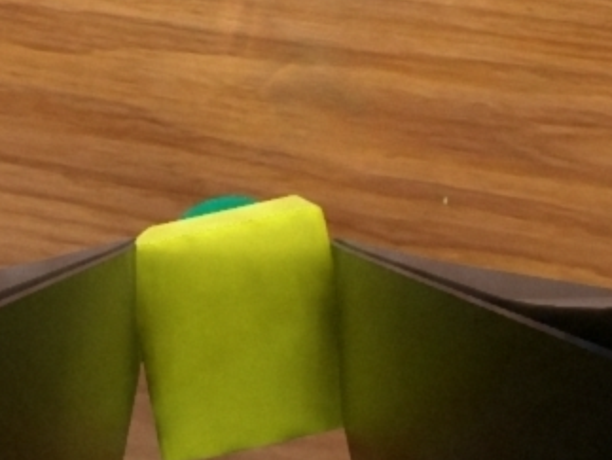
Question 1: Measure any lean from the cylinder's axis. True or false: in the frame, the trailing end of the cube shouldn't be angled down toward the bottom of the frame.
True

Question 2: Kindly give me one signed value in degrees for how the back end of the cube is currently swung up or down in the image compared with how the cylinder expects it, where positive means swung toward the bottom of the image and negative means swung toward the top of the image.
+17°

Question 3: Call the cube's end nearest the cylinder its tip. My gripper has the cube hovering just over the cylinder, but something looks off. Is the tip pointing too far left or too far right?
Too far right.

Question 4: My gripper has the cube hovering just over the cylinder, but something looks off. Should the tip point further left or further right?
Further left.

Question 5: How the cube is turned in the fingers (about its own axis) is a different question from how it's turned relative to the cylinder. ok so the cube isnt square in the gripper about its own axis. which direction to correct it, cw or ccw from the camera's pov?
cw

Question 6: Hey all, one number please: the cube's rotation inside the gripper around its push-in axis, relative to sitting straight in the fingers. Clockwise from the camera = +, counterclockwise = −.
-11°

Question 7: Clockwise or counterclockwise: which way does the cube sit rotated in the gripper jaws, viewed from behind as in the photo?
Counterclockwise

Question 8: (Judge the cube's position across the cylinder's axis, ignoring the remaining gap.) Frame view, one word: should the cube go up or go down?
up

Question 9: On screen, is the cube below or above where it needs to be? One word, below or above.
below

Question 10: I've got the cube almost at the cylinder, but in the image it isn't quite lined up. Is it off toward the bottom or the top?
bottom
